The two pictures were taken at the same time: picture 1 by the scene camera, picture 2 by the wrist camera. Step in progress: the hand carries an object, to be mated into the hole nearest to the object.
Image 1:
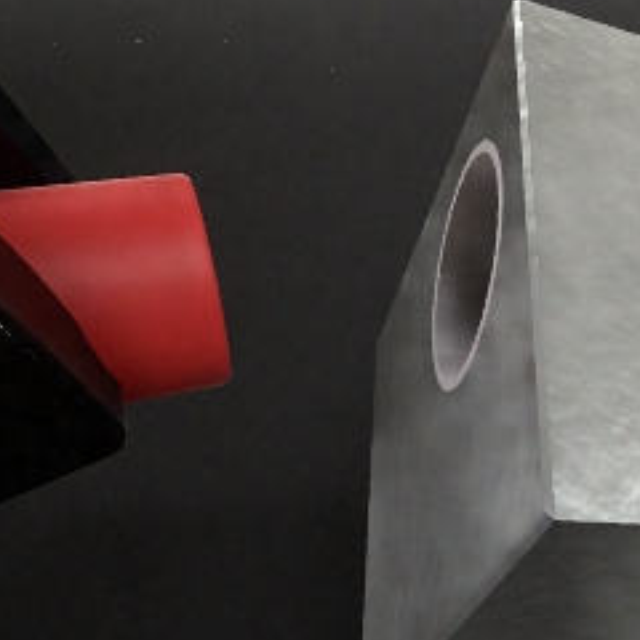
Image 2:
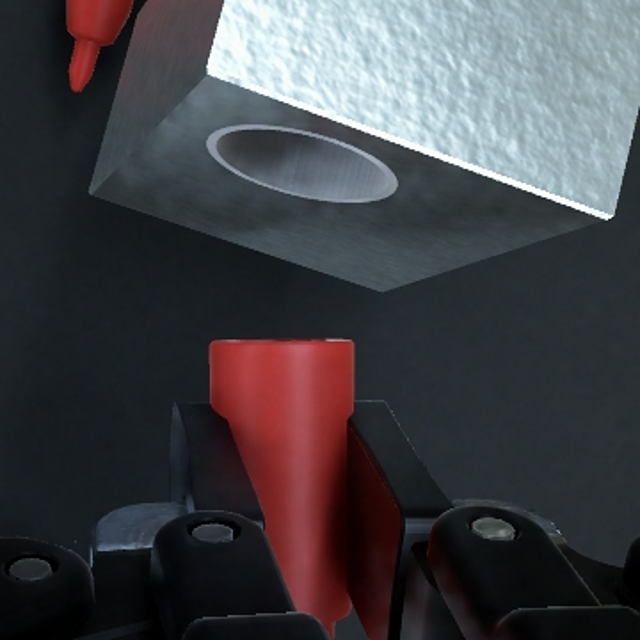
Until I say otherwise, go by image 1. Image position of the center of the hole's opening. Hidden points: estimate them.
(463, 265)
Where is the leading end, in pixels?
(208, 279)
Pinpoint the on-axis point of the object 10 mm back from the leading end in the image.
(77, 298)
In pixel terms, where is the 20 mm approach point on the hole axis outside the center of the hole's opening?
(247, 228)
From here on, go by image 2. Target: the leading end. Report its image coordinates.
(281, 340)
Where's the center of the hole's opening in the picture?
(300, 166)
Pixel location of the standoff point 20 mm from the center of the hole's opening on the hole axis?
(263, 310)
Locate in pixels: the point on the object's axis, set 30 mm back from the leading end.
(281, 563)
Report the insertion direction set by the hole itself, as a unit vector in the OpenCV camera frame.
[0.26, -0.96, 0.10]
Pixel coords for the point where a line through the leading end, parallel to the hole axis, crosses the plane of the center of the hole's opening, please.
(322, 181)
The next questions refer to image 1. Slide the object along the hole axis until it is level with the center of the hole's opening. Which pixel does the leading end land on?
(456, 315)
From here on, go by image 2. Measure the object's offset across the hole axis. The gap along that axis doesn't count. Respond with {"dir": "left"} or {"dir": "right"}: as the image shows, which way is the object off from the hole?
{"dir": "right"}
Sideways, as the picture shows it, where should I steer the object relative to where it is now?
Further left
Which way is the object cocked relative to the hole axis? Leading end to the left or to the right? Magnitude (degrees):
left, 15°
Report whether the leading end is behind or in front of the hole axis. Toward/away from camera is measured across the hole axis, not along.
behind
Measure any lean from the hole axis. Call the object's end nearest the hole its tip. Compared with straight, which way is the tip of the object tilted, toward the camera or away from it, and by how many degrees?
Toward the camera, 12°
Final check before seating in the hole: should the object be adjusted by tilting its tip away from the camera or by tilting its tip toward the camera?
It should be adjusted by tilting its tip 12° away from the camera.
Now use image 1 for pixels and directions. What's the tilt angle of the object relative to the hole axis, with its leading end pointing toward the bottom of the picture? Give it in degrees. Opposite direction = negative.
-18
